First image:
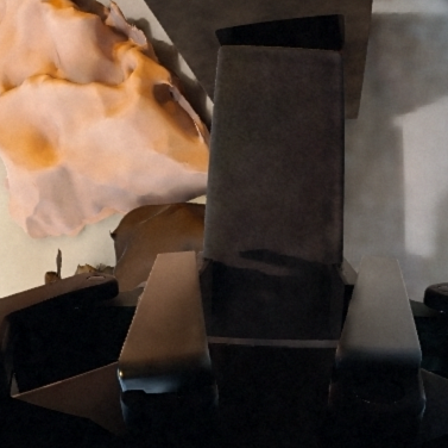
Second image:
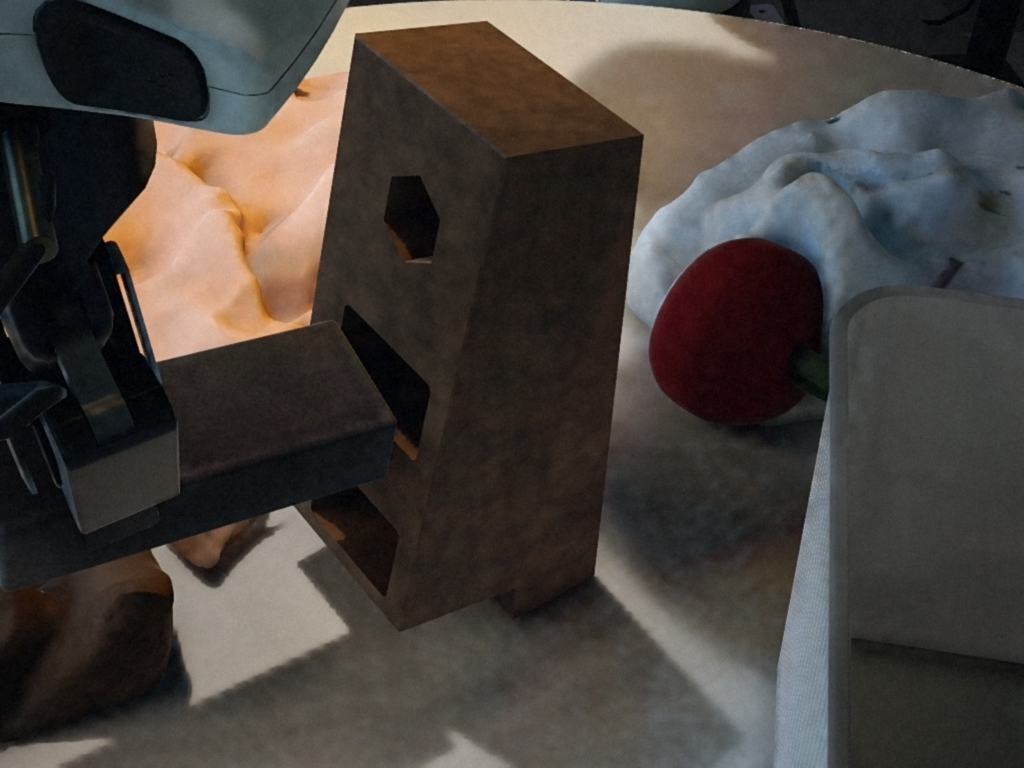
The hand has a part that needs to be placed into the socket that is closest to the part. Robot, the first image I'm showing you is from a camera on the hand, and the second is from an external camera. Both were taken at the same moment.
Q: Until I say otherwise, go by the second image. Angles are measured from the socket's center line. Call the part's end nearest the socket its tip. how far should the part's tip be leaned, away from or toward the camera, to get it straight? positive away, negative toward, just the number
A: +8°

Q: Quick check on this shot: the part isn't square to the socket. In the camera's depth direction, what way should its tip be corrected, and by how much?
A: Away from the camera, 8°

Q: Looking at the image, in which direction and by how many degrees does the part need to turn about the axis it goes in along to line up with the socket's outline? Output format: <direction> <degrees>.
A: counterclockwise 9

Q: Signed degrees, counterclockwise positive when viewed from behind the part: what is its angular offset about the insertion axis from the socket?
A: -9

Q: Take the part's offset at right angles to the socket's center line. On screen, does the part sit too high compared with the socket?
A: No

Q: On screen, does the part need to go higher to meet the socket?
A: Yes

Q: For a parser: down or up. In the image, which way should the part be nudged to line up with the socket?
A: up

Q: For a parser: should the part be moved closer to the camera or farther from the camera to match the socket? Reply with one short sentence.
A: It should be moved closer to the camera.

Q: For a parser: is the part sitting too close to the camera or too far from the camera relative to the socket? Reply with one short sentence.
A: It is too far from the camera.

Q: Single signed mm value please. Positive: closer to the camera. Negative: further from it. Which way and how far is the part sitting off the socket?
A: -6.8
